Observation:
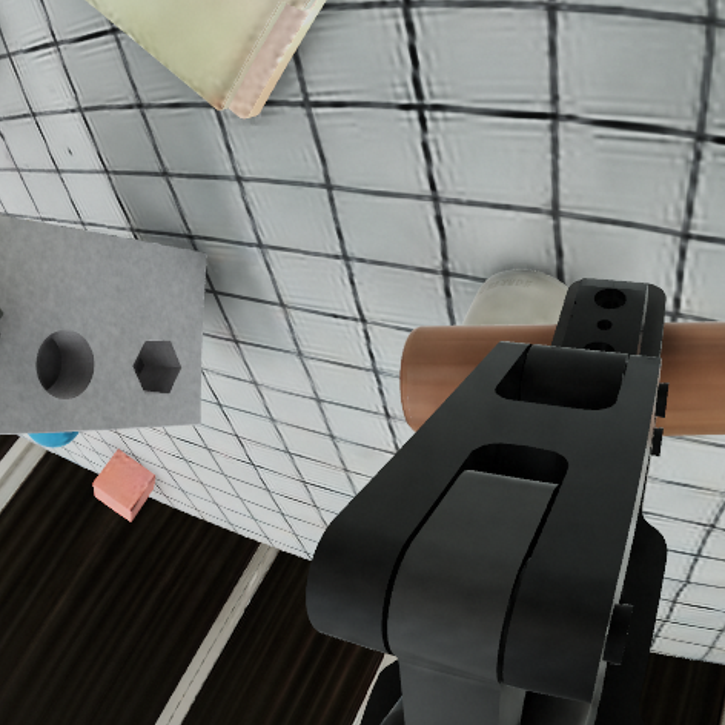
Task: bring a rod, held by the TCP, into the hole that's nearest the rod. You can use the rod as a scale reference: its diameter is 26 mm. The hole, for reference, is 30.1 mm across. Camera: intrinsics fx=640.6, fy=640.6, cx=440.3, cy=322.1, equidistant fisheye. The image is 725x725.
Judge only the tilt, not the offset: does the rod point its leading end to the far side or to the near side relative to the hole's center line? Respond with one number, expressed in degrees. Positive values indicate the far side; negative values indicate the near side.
-15
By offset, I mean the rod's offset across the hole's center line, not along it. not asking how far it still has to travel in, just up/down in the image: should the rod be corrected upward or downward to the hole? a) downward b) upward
a
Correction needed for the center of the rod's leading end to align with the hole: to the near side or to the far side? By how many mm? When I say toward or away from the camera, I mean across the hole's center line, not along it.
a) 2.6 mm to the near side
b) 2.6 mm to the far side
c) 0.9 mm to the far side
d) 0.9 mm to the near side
b
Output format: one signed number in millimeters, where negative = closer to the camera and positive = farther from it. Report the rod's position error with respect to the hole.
-2.6
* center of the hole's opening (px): (65, 364)
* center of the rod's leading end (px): (413, 379)
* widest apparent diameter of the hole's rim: 70 px
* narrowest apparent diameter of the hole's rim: 58 px
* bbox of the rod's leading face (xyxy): [397, 326, 427, 431]
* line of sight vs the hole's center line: 28°
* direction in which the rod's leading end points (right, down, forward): [-0.97, 0.01, 0.24]
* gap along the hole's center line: 178.9 mm
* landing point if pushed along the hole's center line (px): (61, 359)
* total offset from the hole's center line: 3.3 mm
